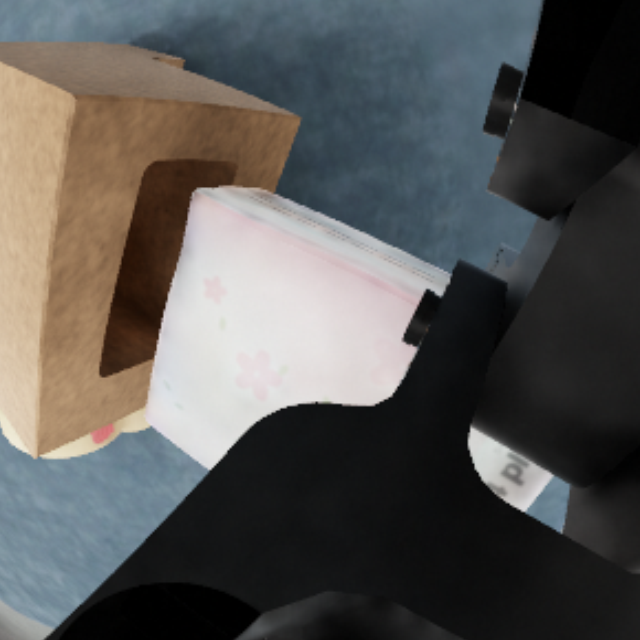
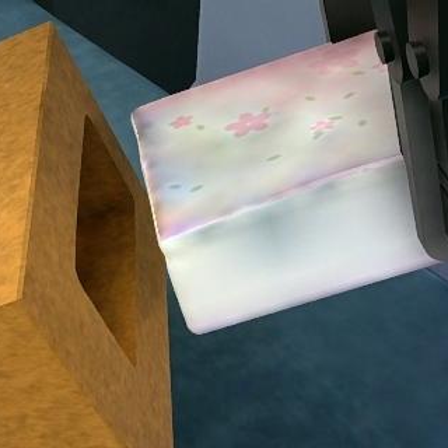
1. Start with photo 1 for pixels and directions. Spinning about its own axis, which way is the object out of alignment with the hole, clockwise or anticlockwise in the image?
It's out clockwise.
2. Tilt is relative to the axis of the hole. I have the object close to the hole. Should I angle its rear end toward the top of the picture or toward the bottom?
Bottom
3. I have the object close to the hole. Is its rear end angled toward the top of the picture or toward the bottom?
Top
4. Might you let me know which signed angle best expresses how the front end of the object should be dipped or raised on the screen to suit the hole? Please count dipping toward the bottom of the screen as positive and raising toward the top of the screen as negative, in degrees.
-9°
